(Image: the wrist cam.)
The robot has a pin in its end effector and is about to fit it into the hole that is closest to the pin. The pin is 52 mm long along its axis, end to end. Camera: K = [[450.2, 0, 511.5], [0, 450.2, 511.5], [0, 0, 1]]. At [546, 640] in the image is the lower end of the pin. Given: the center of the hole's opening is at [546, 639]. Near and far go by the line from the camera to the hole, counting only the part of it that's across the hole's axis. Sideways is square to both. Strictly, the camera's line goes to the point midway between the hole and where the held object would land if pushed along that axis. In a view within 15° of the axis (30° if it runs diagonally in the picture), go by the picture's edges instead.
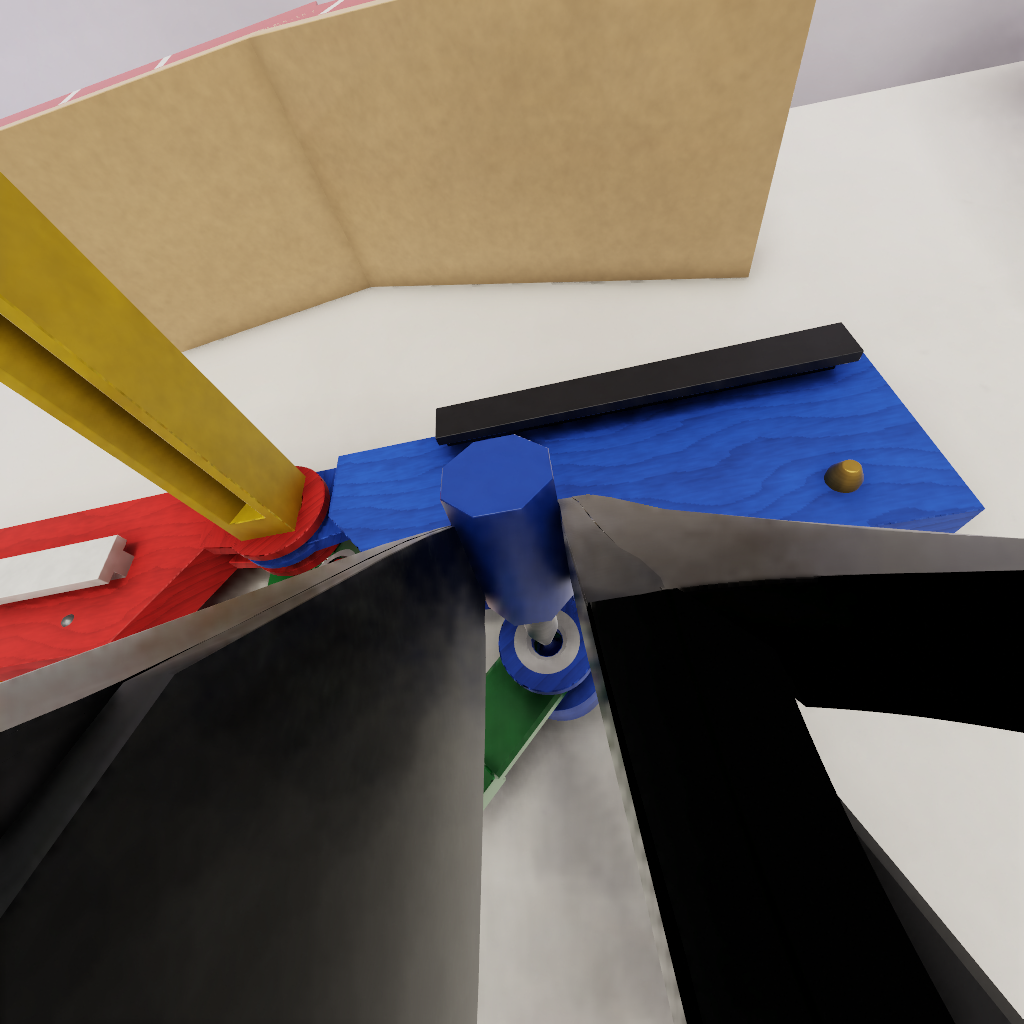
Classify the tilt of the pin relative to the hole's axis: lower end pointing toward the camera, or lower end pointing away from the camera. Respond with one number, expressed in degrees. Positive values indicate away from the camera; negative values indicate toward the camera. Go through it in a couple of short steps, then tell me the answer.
Lower end at [546, 640]
50 mm back along its center line: [498, 484]
If it were straight, that would be at [494, 534]
The difference has a component of 46.3 px away from the camera
At about 5.85 px/mm, that's 46.3 / 5.85 = 7.9 mm
Its upper end leans asin(7.9 / 50) = 9° that way, so its lower end points toward the camera
Answer: -9
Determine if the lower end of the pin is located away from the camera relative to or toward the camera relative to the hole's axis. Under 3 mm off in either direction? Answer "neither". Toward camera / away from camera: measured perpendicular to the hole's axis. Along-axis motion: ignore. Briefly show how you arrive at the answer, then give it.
Lower end at [546, 640], hole at [546, 639]
Gap along the axis ≈ 6.8 mm
Pushed straight in, it lands at [550, 648]
Its miss has a component of 9.7 px toward the camera
Scale that way ≈ 4.15 px/mm
Offset = 9.7 / 4.15 = 2.3 mm
Answer: neither
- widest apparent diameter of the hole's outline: 36 px
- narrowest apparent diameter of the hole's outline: 35 px
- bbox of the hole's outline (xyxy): [528, 622, 564, 657]
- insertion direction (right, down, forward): [0.20, 0.52, 0.83]
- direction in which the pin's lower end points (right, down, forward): [0.19, 0.66, 0.72]
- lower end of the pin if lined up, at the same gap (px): [542, 631]
